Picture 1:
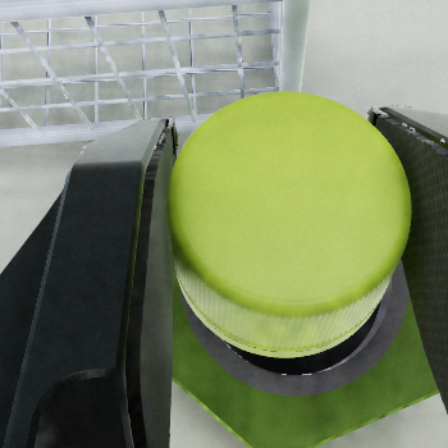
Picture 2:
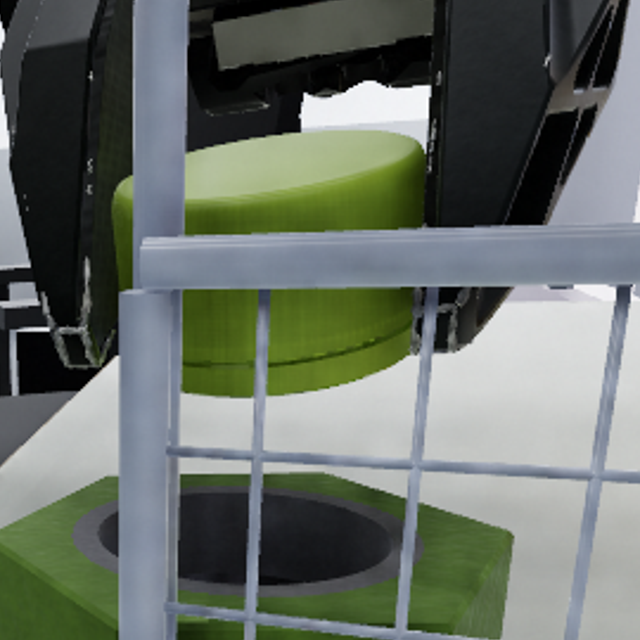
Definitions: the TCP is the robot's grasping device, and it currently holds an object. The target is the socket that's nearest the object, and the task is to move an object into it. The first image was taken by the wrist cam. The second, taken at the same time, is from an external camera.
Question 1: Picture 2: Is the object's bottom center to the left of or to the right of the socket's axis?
right
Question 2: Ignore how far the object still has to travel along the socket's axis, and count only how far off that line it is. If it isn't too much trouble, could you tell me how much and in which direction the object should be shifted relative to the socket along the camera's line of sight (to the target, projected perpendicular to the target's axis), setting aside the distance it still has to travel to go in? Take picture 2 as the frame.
1.2 mm away from the camera
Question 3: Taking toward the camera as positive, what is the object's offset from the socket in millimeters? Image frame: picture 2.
1.2 mm
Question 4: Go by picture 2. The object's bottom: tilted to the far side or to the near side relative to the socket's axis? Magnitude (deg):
far side, 11.7°
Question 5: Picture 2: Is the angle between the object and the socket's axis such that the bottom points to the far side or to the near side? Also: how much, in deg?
far side, 11.7°
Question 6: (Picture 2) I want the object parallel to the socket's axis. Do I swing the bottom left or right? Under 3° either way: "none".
left
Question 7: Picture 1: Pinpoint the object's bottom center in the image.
(281, 247)
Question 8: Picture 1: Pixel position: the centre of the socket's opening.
(294, 271)
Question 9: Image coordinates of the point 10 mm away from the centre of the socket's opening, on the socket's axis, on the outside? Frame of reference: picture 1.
(296, 263)
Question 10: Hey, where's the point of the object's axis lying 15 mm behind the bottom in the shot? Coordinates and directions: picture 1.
(288, 201)
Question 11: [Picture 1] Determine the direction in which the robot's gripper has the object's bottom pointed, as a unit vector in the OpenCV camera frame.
[-0.02, 0.56, 0.83]
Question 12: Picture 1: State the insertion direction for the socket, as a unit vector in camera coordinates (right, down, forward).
[0.03, 0.36, 0.93]
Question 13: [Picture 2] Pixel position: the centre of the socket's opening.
(240, 532)
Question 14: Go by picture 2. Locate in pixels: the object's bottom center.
(270, 343)
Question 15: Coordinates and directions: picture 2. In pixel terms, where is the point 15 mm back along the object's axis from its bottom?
(263, 196)
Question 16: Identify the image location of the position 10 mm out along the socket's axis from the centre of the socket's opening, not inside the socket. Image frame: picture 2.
(243, 446)
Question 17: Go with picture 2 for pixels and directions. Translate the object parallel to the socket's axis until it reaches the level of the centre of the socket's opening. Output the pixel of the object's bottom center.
(261, 537)
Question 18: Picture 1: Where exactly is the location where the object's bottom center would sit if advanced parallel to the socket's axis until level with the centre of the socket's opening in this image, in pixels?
(279, 267)
